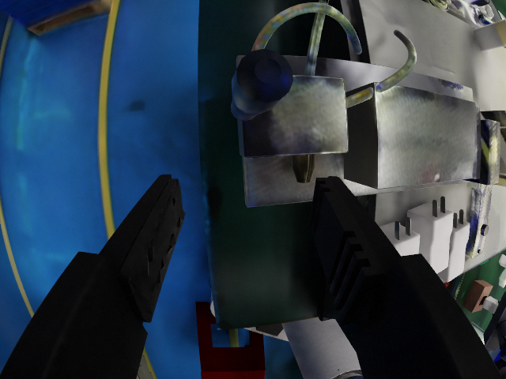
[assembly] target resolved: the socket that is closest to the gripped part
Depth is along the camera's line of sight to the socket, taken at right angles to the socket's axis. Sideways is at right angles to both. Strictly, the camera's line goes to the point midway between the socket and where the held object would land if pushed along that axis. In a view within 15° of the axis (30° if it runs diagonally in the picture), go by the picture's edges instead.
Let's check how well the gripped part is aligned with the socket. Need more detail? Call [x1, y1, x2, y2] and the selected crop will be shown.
[406, 250, 506, 350]
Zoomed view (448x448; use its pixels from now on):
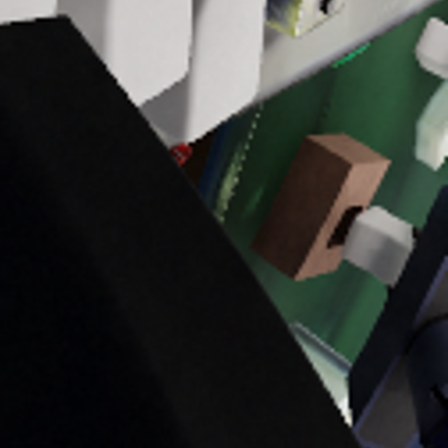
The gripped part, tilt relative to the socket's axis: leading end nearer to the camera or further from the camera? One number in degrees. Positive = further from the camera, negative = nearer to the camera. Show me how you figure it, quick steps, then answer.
If it were straight, the gripped part would be seen about 72° from end-on
It's seen about 74° from end-on
Its tail end leans 74 - 72 = 2° further from the camera, so its leading end points nearer to the camera
Final answer: -2
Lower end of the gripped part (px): (356, 229)
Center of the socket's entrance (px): (344, 226)
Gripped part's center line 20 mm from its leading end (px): (376, 240)
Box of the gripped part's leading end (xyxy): [337, 204, 375, 255]
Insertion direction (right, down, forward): [-0.13, -0.18, 0.98]
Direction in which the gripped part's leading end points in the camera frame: [-0.18, -0.15, 0.97]
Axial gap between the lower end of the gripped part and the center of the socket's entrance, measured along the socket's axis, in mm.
Can't tell exactly at this size: probably 0 to 84 mm. A closer look would settle it.
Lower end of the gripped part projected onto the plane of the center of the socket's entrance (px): (348, 224)
